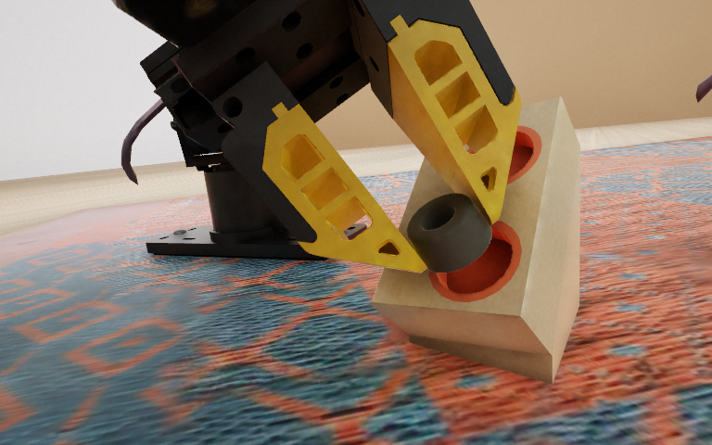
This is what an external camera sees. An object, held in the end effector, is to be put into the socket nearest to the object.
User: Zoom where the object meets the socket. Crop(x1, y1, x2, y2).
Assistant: crop(350, 140, 530, 320)
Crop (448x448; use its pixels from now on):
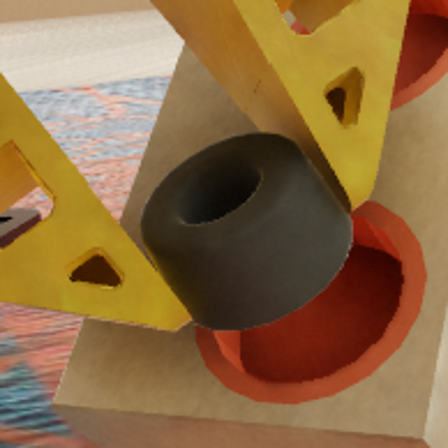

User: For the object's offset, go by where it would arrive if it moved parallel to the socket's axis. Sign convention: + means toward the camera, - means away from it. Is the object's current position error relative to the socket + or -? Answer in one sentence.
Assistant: The error is -.

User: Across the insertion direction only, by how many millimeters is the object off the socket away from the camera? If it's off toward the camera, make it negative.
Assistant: +2.4 mm

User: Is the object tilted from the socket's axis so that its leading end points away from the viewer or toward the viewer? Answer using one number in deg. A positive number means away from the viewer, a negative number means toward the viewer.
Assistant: -11.1
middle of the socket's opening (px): (302, 294)
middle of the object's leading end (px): (263, 264)
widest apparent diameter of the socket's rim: 201 px
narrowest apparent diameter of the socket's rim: 156 px
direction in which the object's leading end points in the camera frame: [0.54, 0.72, 0.43]
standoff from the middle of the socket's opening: 6.7 mm
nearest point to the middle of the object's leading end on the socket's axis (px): (281, 267)
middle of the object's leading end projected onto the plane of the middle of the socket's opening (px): (284, 290)
